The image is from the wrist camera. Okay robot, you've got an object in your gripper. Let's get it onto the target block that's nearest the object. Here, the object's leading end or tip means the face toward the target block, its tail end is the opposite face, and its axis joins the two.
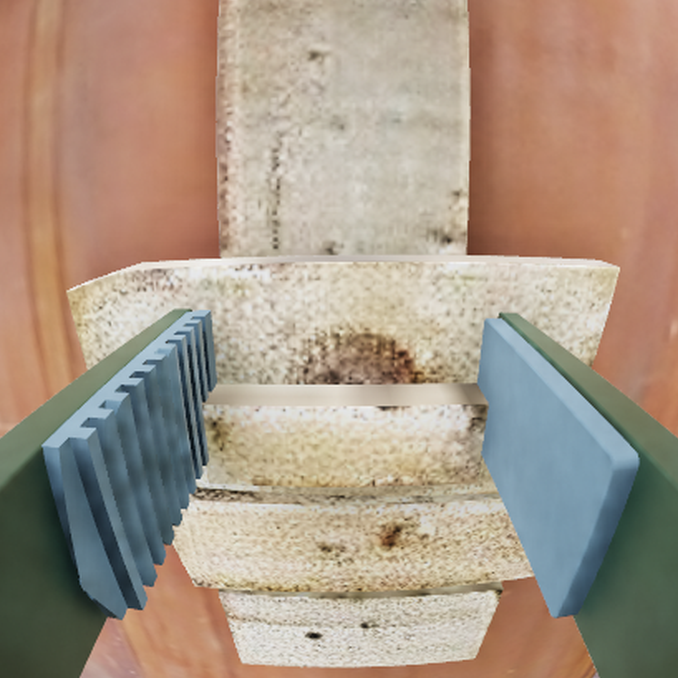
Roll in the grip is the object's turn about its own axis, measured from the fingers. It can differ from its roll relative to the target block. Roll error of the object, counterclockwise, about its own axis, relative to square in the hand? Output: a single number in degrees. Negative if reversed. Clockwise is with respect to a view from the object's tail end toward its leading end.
+1
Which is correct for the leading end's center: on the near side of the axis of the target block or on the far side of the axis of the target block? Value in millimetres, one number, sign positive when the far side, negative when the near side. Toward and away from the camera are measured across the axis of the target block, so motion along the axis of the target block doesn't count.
+5.0
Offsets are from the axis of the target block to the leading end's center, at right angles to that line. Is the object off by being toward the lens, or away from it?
Away from the lens, 5.0 mm.
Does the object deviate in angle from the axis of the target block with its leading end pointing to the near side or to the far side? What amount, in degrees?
1° to the near side
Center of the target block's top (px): (343,395)
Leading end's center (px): (343,423)
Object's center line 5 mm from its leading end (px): (343,437)
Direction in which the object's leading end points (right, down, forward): [0.00, -0.33, 0.94]
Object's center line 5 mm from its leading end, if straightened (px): (343,437)
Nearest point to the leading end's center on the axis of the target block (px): (343,399)
